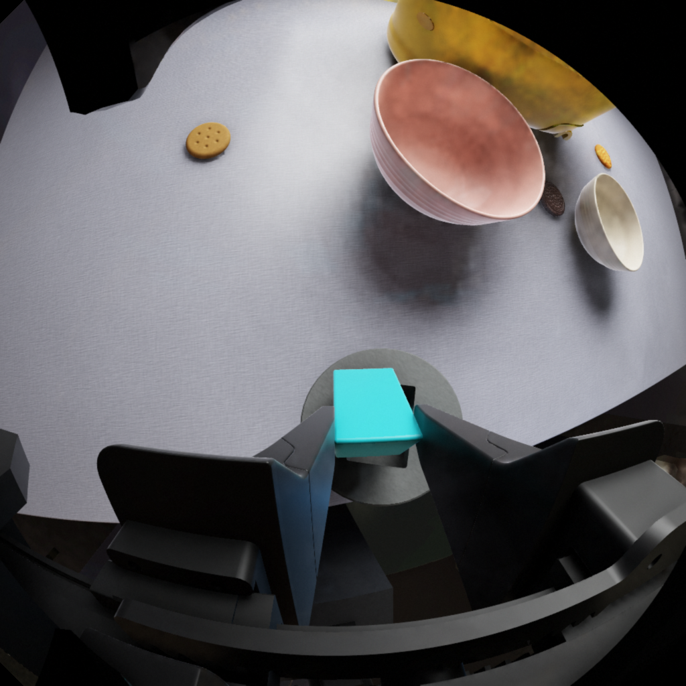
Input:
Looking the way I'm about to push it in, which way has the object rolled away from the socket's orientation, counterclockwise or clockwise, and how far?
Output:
Counterclockwise, 11.7°.

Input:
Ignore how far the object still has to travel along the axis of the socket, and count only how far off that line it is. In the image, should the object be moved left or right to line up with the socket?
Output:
Right

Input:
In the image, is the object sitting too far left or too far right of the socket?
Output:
Left

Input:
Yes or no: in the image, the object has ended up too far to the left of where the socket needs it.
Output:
Yes

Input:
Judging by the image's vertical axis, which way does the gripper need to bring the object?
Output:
Down

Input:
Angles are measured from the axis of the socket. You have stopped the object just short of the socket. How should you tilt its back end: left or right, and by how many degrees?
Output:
Left, 4.8°

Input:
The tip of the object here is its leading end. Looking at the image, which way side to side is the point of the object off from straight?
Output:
Left
